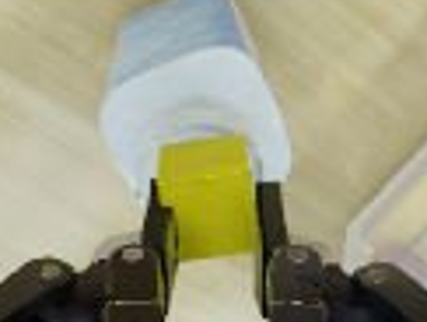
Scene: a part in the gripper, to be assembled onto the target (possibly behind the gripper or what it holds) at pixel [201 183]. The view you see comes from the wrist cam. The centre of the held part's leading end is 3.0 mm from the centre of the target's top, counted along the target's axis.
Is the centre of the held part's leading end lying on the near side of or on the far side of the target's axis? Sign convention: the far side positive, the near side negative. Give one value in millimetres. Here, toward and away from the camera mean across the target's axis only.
-3.8

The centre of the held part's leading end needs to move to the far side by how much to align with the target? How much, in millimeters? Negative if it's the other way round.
3.8

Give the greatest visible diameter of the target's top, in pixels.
127 px

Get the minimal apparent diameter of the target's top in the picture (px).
112 px

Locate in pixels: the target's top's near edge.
(196, 124)

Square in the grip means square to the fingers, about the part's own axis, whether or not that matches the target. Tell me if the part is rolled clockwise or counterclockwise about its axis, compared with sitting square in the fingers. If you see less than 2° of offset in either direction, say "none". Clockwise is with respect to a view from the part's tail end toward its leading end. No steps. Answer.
counterclockwise

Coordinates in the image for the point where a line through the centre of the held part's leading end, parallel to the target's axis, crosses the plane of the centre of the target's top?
(206, 171)

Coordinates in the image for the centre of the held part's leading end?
(206, 176)

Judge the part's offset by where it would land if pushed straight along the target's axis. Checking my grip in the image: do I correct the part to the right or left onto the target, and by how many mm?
Left, 1.9 mm

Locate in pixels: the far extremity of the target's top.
(204, 237)

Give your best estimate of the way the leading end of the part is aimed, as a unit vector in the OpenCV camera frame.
[-0.03, -0.52, 0.85]
